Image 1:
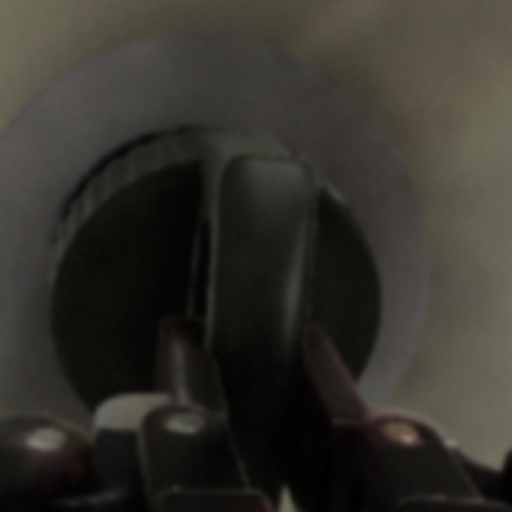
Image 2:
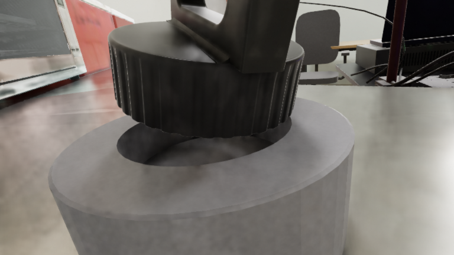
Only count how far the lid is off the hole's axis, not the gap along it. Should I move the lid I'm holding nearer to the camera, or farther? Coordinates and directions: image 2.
I should move it nearer.
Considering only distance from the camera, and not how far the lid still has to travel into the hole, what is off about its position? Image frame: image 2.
It is too far from the camera
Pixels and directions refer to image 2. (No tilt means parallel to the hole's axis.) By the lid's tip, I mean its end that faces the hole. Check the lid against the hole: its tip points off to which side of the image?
Left
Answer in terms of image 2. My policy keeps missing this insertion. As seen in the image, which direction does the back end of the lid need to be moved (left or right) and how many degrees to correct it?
Left, 10 degrees
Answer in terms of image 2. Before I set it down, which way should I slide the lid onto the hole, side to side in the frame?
Left
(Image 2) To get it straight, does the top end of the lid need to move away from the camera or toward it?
Away
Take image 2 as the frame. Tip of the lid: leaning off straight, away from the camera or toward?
Away
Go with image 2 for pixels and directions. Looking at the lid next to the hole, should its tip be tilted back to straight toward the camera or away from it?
Its tip should be tilted back toward the camera.
